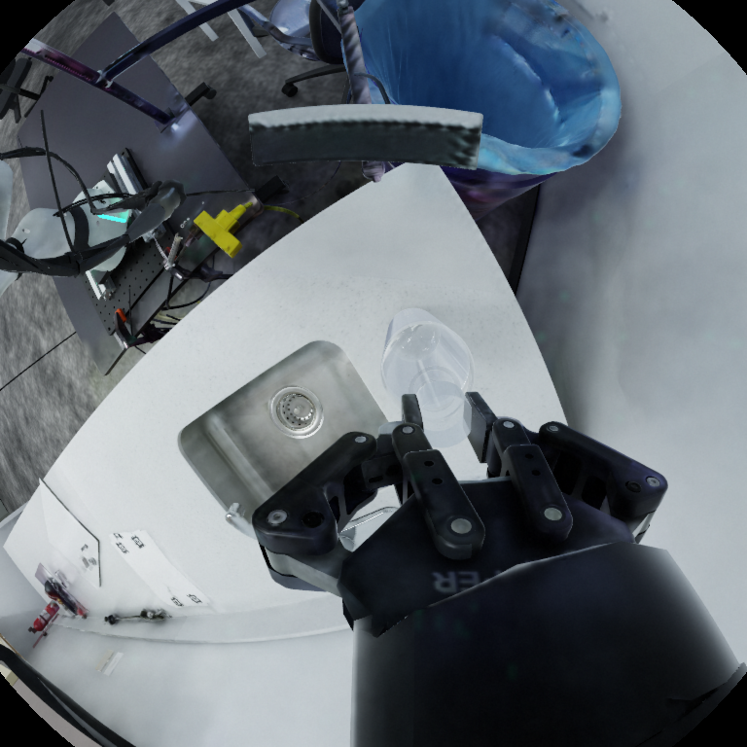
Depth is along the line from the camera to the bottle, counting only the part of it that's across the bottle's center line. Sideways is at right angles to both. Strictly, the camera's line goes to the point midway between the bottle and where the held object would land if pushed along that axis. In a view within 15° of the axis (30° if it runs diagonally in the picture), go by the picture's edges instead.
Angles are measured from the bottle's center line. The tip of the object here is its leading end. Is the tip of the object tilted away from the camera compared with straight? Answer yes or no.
no

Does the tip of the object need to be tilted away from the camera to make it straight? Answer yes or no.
yes

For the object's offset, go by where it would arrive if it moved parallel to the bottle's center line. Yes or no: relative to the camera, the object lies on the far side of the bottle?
No
